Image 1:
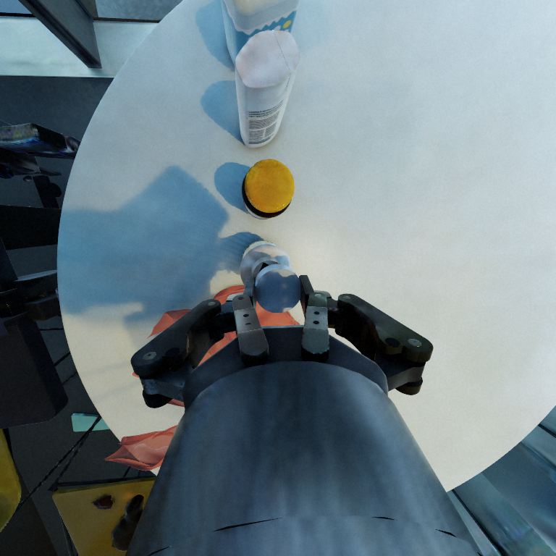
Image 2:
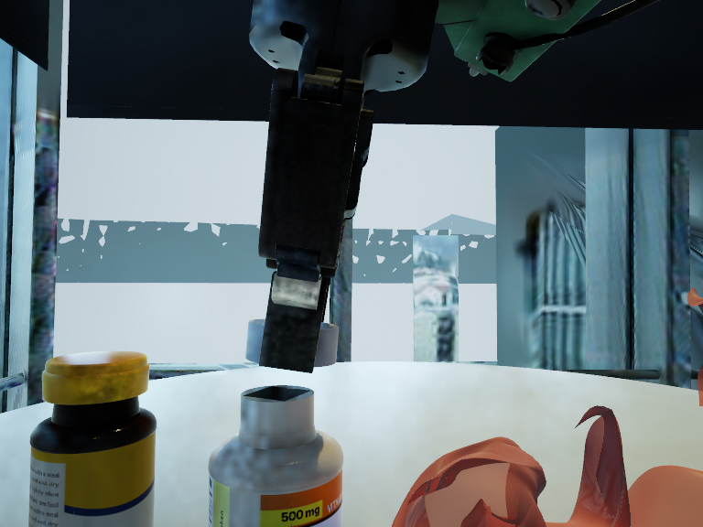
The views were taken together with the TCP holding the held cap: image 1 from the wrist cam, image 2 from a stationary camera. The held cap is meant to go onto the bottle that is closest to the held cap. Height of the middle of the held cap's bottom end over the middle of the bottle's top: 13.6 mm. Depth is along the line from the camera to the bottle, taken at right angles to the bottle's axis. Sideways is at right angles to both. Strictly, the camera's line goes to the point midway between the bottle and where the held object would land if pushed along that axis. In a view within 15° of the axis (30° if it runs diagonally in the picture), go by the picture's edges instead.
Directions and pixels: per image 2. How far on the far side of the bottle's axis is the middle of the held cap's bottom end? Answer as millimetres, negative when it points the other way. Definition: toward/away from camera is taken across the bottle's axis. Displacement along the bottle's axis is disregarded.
+4.6
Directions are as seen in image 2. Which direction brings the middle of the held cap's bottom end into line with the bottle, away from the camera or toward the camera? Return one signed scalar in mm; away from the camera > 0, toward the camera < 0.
-4.6
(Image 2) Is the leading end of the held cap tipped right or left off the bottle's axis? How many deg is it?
4° left
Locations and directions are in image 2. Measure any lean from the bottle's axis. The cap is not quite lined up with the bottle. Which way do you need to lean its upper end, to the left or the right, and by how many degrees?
To the left, 4°
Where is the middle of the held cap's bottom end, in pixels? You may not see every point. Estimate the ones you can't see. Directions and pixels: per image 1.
(276, 285)
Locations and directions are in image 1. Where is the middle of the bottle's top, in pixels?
(269, 276)
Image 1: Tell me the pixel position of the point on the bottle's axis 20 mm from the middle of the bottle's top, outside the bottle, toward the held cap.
(271, 282)
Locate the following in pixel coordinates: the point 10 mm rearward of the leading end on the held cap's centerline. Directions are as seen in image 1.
(278, 289)
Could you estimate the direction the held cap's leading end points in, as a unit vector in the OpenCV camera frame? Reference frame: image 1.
[-0.13, -0.30, 0.94]
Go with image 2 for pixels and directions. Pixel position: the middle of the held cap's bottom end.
(291, 358)
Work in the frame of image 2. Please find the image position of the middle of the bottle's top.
(277, 393)
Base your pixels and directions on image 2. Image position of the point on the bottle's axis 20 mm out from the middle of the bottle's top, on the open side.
(278, 345)
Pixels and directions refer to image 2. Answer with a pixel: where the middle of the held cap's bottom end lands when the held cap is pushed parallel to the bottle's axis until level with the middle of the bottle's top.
(291, 390)
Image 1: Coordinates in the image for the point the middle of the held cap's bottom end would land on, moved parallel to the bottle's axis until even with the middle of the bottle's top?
(274, 281)
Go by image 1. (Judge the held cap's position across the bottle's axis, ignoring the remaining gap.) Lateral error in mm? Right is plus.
3.1 mm
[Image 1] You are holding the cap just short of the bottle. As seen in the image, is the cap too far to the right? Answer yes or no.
Yes
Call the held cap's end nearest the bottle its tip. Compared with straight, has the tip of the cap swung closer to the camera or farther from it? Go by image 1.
closer
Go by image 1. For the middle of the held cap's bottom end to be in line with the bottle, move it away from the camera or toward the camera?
Toward
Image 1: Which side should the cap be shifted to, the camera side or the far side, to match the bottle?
The camera side, 6.6 mm.
